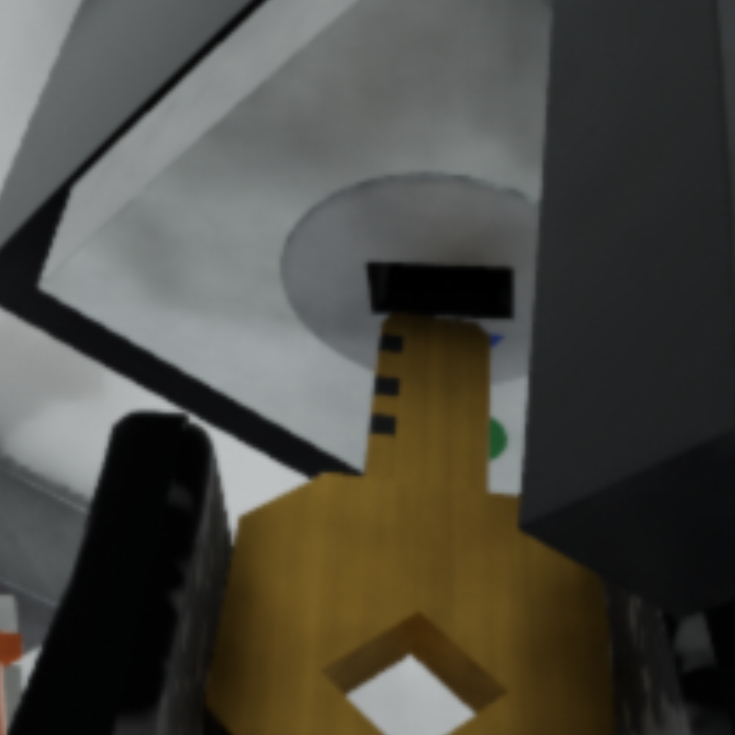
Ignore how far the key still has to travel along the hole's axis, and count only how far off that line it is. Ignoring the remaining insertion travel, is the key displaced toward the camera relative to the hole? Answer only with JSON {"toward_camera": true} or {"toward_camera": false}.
{"toward_camera": false}
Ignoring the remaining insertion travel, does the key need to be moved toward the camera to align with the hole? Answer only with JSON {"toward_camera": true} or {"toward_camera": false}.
{"toward_camera": true}
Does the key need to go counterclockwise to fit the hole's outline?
Yes
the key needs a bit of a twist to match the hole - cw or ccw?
ccw
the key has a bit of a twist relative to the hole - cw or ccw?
cw
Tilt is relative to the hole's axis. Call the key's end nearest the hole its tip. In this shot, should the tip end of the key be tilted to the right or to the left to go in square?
It should be tilted to the right.
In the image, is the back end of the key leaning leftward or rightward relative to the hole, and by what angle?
Rightward, 2°
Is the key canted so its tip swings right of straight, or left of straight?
Left
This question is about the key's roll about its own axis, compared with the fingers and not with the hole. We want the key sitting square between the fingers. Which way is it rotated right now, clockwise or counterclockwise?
Right now it's rotated clockwise, by 6°.
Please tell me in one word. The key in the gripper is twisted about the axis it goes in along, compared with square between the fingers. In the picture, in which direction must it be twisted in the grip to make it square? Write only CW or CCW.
CCW
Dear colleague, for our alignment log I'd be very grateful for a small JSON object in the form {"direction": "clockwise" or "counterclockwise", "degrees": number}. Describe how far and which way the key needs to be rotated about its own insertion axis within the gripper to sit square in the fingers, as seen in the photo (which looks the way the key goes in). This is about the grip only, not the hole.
{"direction": "counterclockwise", "degrees": 6}
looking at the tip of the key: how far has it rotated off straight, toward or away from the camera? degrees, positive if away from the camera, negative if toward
+15°
